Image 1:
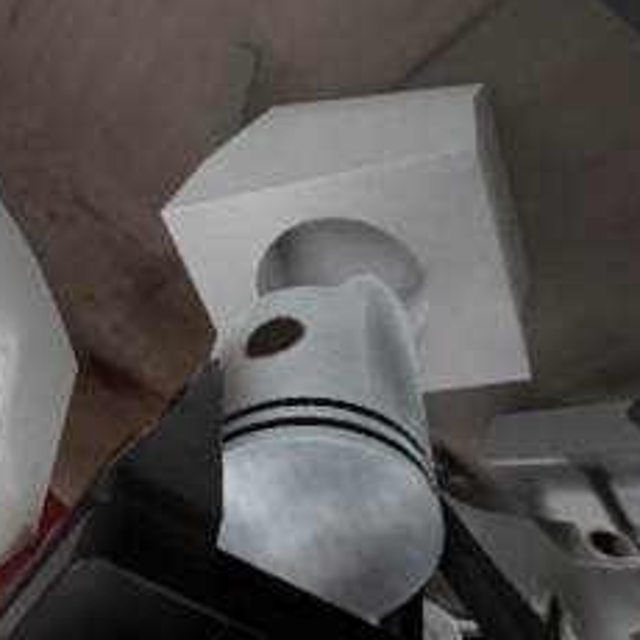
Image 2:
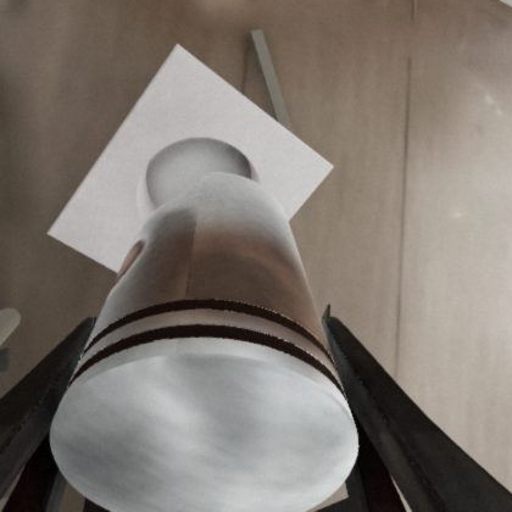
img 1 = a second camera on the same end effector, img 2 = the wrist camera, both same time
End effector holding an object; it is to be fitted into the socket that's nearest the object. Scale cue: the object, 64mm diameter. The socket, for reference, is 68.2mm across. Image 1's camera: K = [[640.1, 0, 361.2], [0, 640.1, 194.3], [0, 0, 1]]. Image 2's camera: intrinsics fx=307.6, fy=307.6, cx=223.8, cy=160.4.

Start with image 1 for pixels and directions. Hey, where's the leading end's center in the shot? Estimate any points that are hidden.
x=316, y=342
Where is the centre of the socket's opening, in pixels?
x=341, y=293
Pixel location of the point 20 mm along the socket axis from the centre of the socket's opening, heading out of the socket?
x=332, y=326
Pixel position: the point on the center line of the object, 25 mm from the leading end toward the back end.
x=313, y=393
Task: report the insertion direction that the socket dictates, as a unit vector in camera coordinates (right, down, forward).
[0.13, -0.45, 0.88]
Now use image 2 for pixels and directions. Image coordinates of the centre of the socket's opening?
x=200, y=198
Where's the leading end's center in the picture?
x=215, y=238
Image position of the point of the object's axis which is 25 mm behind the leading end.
x=213, y=281
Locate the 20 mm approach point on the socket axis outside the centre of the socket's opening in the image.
x=200, y=214
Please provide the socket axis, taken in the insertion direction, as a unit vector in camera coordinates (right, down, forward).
[-0.09, -0.25, 0.96]
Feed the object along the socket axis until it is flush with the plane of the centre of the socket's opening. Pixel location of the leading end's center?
x=211, y=205
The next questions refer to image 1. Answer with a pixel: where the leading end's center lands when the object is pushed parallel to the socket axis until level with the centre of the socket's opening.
x=334, y=278
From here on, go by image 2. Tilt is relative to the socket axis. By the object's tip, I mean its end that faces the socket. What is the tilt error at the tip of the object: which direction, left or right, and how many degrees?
Right, 6°
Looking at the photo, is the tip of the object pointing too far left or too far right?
It's pointing too far right.
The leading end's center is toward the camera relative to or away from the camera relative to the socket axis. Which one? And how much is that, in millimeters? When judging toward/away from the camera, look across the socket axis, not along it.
4.5 mm away
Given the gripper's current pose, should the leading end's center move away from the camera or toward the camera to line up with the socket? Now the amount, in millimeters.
4.5 mm toward
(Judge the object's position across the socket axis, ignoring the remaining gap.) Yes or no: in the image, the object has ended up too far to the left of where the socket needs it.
No
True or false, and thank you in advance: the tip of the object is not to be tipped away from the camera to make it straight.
False
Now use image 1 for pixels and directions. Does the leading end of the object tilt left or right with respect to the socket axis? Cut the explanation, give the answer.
left
